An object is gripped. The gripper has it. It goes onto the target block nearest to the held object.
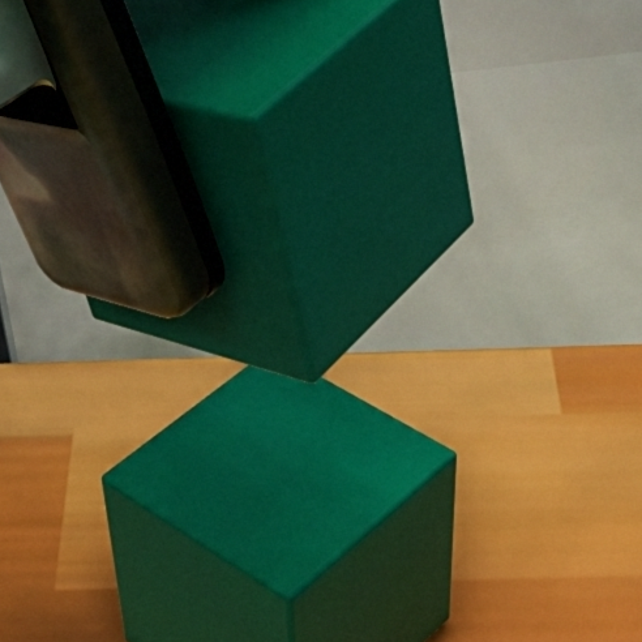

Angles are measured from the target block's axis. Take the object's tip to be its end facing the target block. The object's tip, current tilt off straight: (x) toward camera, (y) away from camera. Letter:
x

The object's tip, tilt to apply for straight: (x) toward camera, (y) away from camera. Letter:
y

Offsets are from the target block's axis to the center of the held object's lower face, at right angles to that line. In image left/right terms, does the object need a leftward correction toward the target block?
Yes

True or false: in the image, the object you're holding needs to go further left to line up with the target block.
True

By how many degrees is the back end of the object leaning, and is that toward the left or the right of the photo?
9°, toward the left.

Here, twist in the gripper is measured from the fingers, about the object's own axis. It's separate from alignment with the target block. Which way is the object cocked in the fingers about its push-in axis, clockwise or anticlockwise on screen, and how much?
anticlockwise, 5°

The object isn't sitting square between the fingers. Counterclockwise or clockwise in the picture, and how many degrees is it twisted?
Counterclockwise, 5°

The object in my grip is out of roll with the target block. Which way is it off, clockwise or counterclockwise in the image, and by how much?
Counterclockwise, by 6°.

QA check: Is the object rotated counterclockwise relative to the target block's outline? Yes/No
Yes

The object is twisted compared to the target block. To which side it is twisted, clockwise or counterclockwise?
Counterclockwise
